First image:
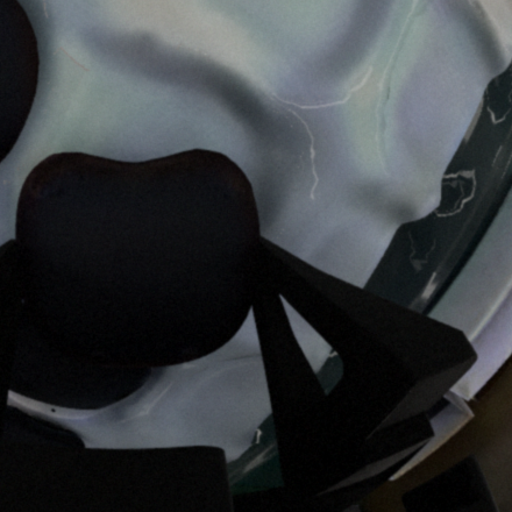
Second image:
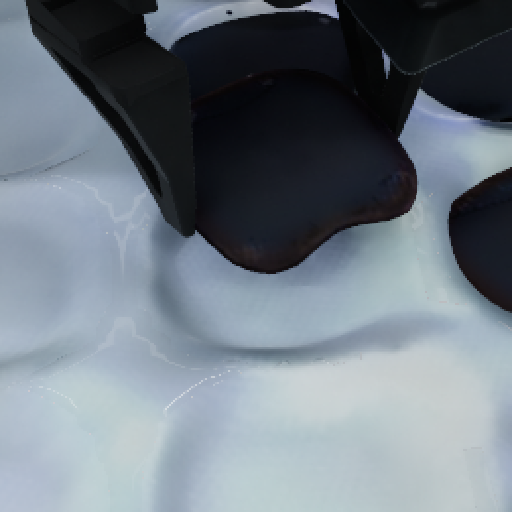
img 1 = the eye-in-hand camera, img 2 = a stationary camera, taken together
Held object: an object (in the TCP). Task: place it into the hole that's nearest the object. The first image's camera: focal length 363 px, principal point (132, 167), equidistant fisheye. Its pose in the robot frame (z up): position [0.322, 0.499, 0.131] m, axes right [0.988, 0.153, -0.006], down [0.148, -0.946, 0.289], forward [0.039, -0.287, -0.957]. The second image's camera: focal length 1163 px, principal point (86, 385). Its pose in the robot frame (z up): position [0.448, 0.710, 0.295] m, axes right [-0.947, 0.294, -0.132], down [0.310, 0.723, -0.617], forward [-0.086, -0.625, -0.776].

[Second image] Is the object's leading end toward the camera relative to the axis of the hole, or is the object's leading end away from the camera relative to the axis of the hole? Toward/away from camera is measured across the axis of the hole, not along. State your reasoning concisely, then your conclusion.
The second image: leading end at (284, 168), hole at (262, 253)
The first image: leading end at (135, 264), hole at (180, 204)
Let g be the gap along the axis, d the offset away from the second image's camera, and s the offset to the right in the second image
s ≈ 7.5 mm
In the second image it looks 27.7 mm out along the axis: 0.7 g + 0.71 d - 0.01 s = 27.7
In the first image it looks -18.6 mm across the axis (right is positive): -0.76 d - 0.65 s = -18.6
Solving: g = 21.4 mm, d = 18.1 mm
Answer: away
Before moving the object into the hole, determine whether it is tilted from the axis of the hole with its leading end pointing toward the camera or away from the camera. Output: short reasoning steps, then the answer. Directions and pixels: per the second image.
If it were straight, the object would be seen about 49° from end-on
It's seen about 42° from end-on
Its back end leans 49 - 42 = 7° toward the camera, so its leading end points away from the camera
Answer: away
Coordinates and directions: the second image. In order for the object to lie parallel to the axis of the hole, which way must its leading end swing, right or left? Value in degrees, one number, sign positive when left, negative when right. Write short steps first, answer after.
Leading end at (284, 168)
10 mm back along its center line: (287, 147)
If it were straight, that would be at (283, 144)
The difference has a component of 3.0 px right
At about 3.16 px/mm, that's 3.0 / 3.16 = 0.9 mm
Its back end leans asin(0.9 / 10) = 5° that way, so its leading end points left
Answer: -5
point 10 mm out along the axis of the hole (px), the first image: (183, 215)
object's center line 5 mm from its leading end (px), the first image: (135, 270)
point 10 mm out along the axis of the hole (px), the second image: (261, 232)
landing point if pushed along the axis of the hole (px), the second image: (284, 215)
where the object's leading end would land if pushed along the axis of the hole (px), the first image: (135, 233)
